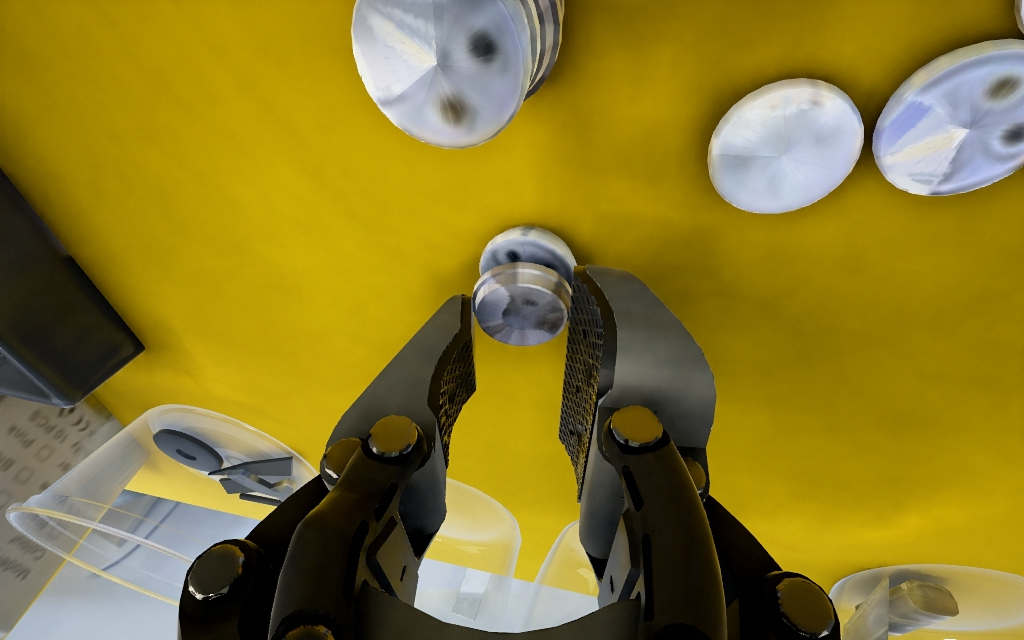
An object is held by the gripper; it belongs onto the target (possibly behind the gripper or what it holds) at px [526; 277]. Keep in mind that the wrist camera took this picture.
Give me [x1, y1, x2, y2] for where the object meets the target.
[420, 170, 630, 380]
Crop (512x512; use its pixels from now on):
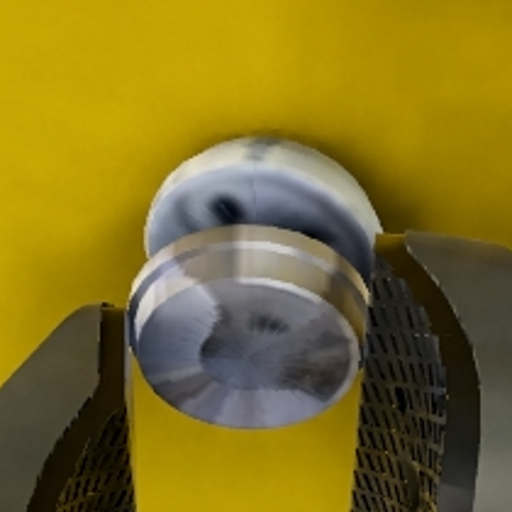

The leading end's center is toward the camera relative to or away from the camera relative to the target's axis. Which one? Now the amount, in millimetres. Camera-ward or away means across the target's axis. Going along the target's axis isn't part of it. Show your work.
Leading end at (250, 313), target at (260, 263)
Gap along the axis ≈ 3.8 mm
Pushed straight on, it lands at (257, 290)
Its miss has a component of 26.6 px away from the camera
Scale that way ≈ 6.88 px/mm
Offset = 26.6 / 6.88 = 3.9 mm
Answer: 3.9 mm away

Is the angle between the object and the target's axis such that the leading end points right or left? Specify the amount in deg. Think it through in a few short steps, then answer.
Leading end at (250, 313)
10 mm back along its center line: (246, 383)
If it were straight, that would be at (228, 379)
The difference has a component of 18.1 px right
At about 9.91 px/mm, that's 18.1 / 9.91 = 1.8 mm
Its back end leans asin(1.8 / 10) = 10° that way, so its leading end points left
Answer: 10 degrees left
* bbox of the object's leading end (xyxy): [128, 220, 372, 394]
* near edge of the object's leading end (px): (279, 223)
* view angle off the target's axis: 42 degrees
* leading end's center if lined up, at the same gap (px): (252, 286)
